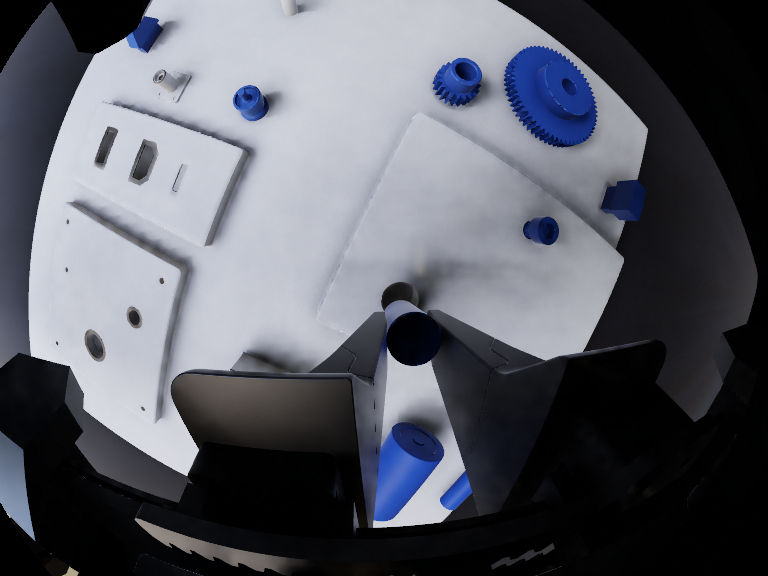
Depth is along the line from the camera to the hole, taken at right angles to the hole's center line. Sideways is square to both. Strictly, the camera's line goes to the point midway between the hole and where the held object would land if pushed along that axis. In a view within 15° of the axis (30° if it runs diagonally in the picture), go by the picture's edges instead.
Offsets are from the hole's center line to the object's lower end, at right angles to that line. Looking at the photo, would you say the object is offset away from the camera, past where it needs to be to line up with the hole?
Yes

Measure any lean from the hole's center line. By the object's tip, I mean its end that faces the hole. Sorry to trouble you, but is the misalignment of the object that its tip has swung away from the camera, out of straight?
Yes

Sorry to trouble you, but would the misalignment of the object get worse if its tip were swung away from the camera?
Yes

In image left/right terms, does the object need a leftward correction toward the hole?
No

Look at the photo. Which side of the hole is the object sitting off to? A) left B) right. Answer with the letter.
A
